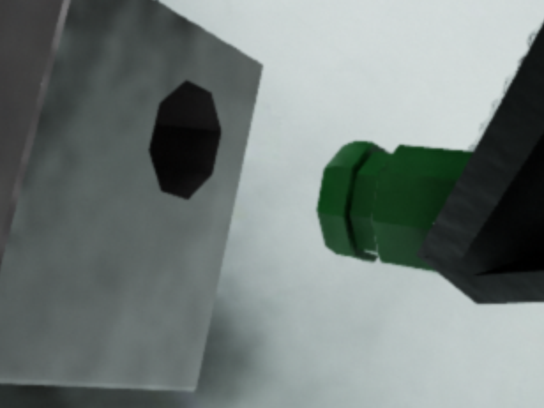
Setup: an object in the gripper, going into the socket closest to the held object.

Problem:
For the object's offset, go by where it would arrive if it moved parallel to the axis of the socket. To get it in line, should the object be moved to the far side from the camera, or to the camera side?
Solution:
To the camera side, 7.4 mm.

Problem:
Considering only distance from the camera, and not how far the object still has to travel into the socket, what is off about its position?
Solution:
It is too far from the camera

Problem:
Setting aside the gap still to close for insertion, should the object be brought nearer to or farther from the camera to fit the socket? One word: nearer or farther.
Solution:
nearer

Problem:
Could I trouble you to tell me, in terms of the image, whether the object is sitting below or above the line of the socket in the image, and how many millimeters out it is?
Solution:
Below, 5.8 mm
